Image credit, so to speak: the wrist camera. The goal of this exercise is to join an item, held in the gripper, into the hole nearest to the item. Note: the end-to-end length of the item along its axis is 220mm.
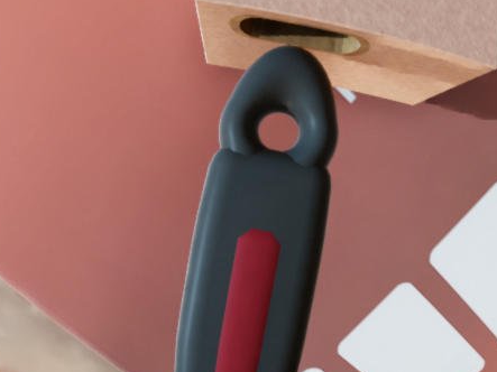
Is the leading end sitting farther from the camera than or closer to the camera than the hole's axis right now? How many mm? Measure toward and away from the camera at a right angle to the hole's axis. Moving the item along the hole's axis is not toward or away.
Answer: Farther, 1.8 mm

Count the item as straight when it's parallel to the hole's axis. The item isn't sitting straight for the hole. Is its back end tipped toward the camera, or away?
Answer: Toward

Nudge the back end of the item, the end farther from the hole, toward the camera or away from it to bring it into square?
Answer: Away from it

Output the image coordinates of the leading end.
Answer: [295, 47]

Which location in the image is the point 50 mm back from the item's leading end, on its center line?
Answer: [256, 259]

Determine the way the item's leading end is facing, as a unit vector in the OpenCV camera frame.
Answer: [0.18, -0.98, -0.11]

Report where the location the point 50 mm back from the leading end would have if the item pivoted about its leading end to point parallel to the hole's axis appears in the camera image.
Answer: [257, 258]

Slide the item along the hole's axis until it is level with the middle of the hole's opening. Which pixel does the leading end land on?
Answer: [296, 37]
